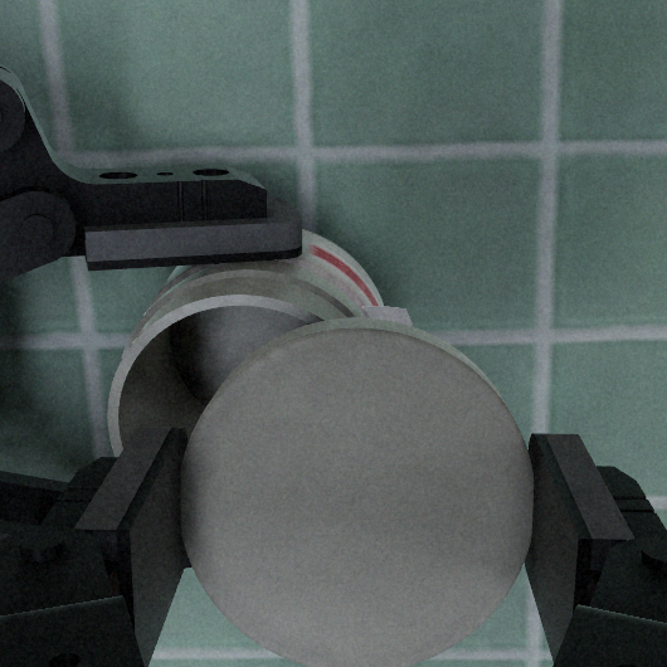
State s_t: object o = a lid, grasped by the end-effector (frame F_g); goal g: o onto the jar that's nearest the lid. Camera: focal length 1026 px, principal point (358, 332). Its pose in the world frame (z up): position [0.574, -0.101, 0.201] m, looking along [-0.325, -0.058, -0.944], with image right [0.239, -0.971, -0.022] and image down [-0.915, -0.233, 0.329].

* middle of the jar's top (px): (245, 427)
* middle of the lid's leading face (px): (357, 483)
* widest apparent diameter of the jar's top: 278 px
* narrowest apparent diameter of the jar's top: 249 px
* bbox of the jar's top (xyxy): [108, 295, 383, 547]
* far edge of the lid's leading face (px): (328, 639)
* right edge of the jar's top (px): (383, 450)
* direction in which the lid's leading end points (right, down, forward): [0.01, -0.15, 0.99]
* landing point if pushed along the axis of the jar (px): (358, 457)
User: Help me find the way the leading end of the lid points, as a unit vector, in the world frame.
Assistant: [-0.18, -0.04, -0.98]
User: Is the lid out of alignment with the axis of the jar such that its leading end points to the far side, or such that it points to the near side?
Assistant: far side
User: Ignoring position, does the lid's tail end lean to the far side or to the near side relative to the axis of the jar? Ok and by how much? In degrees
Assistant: 10.7° to the near side
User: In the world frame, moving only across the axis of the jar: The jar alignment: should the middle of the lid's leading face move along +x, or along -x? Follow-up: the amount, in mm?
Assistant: 0.8 mm +x
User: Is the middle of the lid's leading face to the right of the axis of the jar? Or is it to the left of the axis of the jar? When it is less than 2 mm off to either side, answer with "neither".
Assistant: right
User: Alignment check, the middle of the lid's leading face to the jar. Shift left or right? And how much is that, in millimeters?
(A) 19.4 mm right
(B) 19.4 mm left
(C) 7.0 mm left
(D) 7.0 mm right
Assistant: B
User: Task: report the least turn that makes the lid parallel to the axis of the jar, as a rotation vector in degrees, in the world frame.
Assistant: [2, -11, 0]
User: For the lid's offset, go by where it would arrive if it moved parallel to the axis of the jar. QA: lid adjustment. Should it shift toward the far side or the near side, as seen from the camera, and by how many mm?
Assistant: Near side, 2.1 mm
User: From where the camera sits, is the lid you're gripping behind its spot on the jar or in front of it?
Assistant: Behind
